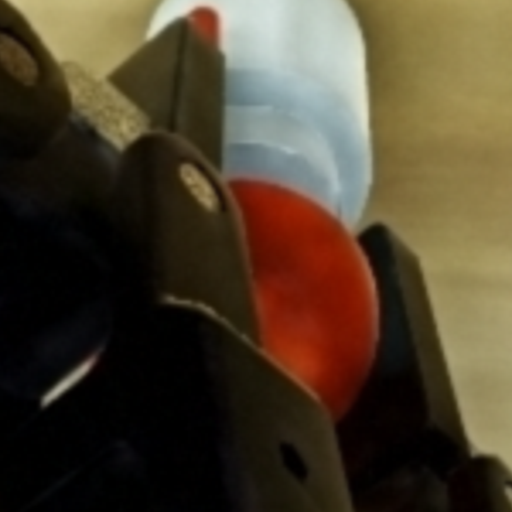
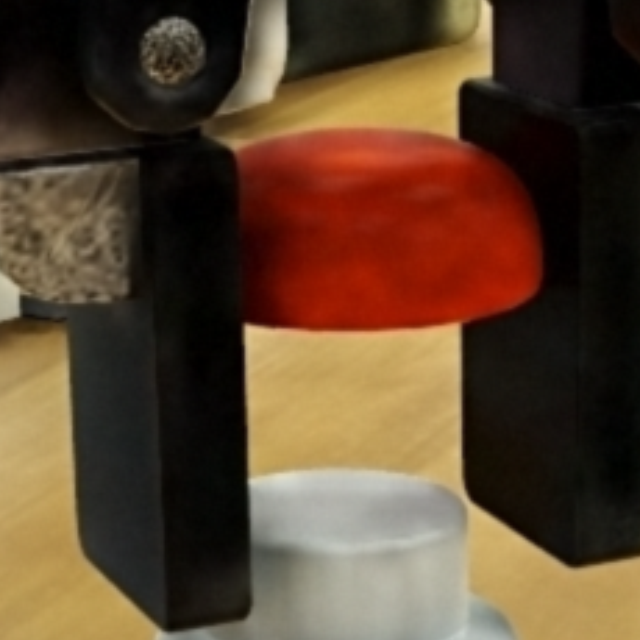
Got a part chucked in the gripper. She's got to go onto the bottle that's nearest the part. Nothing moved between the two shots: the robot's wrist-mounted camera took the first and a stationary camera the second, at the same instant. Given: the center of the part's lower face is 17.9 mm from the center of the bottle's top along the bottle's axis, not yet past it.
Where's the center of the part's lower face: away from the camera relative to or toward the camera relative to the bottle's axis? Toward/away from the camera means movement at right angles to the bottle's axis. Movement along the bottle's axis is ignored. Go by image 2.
Away

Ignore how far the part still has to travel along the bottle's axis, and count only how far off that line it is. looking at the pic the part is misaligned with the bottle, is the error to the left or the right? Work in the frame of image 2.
to the right

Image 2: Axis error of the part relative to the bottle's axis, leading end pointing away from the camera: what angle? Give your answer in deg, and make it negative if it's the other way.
+1
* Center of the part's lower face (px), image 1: (230,304)
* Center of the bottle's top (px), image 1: (248,226)
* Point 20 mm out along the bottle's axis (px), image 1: (245,330)
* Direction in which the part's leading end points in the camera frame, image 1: [-0.02, -0.32, 0.95]
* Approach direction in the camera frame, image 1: [0.00, -0.32, 0.95]
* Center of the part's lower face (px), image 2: (357,287)
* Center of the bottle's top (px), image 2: (334,503)
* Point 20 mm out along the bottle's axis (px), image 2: (331,264)
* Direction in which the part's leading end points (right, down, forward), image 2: [0.02, 0.94, 0.33]
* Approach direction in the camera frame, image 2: [0.01, 0.95, 0.31]
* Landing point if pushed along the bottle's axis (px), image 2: (359,500)
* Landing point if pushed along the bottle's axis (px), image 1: (235,213)
